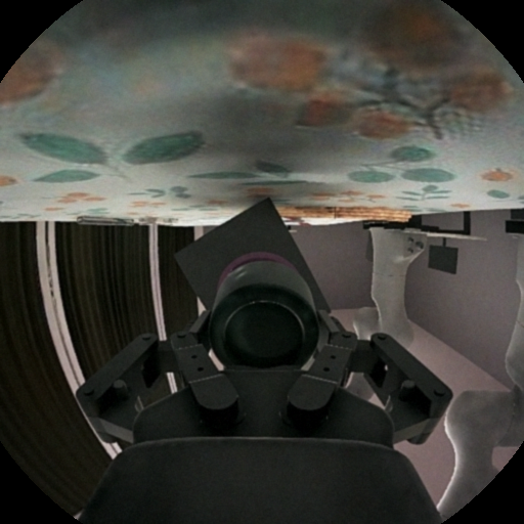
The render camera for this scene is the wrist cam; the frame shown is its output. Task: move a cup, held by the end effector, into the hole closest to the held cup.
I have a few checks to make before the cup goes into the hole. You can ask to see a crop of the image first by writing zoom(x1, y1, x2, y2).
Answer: zoom(150, 240, 310, 400)
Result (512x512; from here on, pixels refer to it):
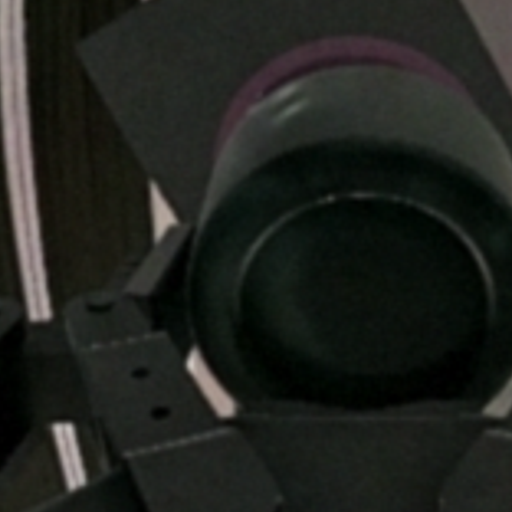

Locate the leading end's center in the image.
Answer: x=364, y=223

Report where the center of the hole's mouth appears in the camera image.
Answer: x=353, y=178

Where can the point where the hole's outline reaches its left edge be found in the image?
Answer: x=230, y=169

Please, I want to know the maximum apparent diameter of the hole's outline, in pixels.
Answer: 247 px

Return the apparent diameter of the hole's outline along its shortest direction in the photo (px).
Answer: 235 px

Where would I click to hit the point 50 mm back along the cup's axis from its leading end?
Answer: x=363, y=320

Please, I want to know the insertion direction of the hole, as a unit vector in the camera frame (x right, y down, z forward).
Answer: [0.02, -0.13, 0.99]

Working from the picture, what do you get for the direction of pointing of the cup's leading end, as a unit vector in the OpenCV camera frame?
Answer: [0.01, -0.14, 0.99]

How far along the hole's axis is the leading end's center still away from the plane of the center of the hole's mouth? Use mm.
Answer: Hard to tell from this far: about 35 to 59 mm. A closer look would help.

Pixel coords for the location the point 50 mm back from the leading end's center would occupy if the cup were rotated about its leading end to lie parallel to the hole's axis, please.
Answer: x=361, y=319

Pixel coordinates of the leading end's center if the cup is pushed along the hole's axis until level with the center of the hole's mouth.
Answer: x=366, y=165

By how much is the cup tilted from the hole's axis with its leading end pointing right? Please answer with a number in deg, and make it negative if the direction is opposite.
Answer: 0

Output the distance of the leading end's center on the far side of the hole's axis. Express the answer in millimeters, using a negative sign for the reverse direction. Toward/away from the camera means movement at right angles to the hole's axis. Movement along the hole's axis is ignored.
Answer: -4.8

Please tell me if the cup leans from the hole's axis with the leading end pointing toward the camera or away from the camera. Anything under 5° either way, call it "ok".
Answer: ok
